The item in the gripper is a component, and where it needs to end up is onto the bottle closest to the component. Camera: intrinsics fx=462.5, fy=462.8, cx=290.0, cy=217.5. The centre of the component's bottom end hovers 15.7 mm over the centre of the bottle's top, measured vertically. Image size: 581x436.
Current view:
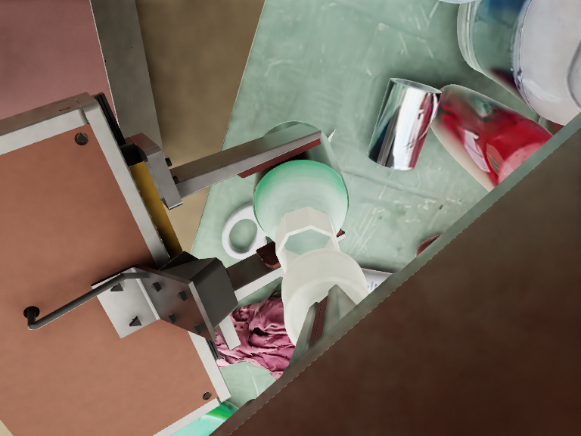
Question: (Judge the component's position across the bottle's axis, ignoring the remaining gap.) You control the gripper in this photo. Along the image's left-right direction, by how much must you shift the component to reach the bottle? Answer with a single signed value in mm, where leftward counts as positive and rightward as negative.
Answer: +3.5 mm
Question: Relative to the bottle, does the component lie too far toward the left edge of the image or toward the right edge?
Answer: It lies too far toward the right edge.
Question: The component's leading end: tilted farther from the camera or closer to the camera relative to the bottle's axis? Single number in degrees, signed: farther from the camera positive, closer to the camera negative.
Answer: 13
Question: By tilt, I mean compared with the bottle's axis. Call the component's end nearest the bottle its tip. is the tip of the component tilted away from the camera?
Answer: yes
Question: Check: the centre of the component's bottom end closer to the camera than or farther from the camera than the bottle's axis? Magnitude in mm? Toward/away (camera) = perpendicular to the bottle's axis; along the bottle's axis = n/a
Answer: 5.4 mm farther
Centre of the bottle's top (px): (308, 254)
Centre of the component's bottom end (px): (323, 287)
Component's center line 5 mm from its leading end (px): (324, 292)
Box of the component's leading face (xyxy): [281, 247, 365, 325]
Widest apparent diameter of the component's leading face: 84 px
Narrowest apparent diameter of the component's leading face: 78 px
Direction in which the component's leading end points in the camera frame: [-0.02, -0.24, 0.97]
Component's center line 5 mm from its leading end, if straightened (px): (324, 295)
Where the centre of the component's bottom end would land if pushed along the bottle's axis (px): (319, 264)
